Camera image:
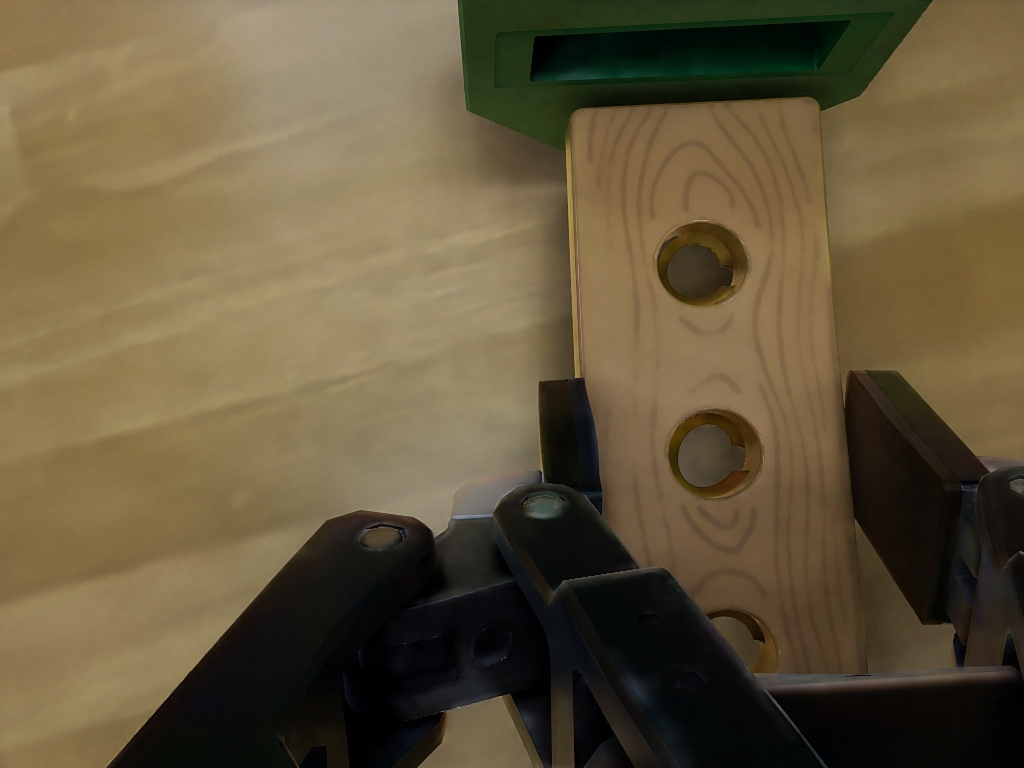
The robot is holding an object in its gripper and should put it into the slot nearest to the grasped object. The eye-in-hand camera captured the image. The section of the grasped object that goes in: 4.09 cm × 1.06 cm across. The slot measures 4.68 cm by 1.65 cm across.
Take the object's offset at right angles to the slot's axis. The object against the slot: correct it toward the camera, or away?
toward the camera
